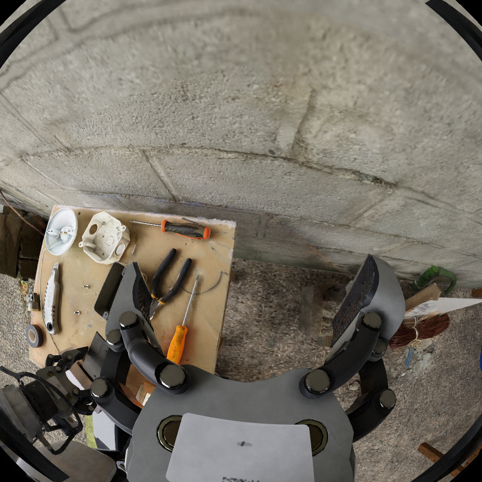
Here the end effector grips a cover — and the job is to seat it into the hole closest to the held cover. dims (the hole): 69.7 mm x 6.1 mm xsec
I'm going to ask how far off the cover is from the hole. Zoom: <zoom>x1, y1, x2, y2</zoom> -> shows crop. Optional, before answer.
<zoom>30, 330, 130, 430</zoom>
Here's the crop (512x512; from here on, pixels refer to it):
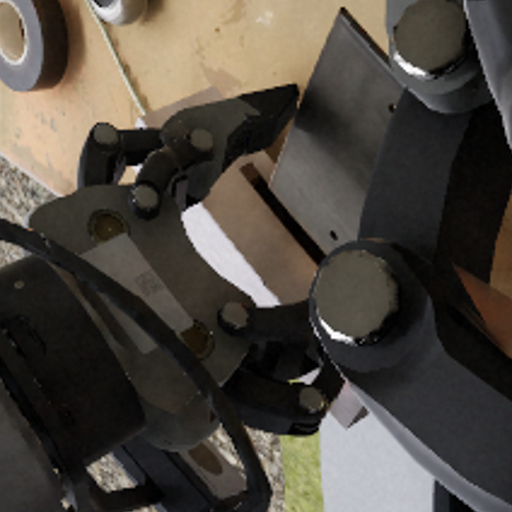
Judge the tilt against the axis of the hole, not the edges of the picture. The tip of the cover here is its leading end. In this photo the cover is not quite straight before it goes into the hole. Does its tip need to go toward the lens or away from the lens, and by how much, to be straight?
Away from the lens, 2°
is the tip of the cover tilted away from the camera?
no
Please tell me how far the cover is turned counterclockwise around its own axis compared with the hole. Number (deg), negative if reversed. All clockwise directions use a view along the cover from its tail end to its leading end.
0
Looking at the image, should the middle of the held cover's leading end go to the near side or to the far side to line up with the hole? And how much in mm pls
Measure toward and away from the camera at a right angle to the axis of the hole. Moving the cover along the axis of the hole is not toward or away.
far side, 3 mm
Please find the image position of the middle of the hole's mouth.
(312, 249)
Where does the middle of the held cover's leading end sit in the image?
(326, 252)
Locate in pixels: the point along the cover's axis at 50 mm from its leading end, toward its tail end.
(359, 183)
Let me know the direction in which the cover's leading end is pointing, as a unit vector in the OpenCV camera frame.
[-0.59, 0.80, 0.09]
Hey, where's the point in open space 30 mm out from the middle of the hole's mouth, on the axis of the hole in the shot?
(331, 212)
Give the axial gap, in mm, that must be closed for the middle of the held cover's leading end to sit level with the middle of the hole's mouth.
9 mm
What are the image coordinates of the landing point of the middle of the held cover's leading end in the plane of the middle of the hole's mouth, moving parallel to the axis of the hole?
(321, 262)
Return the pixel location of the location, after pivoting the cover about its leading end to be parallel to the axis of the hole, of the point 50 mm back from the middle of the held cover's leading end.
(360, 188)
